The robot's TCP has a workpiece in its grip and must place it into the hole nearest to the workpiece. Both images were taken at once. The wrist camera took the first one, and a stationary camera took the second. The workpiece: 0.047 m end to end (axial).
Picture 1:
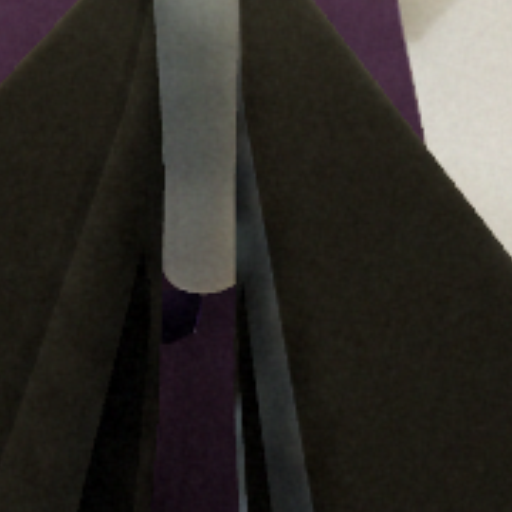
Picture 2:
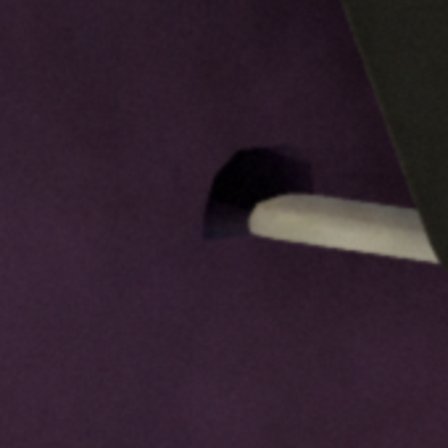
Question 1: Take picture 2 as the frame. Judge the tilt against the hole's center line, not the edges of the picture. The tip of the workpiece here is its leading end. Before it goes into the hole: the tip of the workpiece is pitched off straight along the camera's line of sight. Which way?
Toward the lens
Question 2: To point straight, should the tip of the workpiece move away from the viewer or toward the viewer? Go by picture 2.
away
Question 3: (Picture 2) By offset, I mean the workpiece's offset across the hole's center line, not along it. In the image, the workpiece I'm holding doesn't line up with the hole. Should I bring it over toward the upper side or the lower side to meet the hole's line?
upper
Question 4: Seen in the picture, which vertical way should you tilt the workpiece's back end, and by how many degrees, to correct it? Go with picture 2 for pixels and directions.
Down, 7°
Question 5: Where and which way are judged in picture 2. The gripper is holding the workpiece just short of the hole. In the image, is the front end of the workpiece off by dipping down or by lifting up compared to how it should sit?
down
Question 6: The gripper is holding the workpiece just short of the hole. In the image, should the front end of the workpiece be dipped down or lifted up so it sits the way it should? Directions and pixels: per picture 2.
up
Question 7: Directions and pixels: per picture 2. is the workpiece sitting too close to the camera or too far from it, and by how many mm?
too close to the camera, 4.3 mm
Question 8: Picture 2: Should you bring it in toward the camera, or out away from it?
Out away from it
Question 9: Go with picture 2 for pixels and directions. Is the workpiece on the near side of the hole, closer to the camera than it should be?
Yes
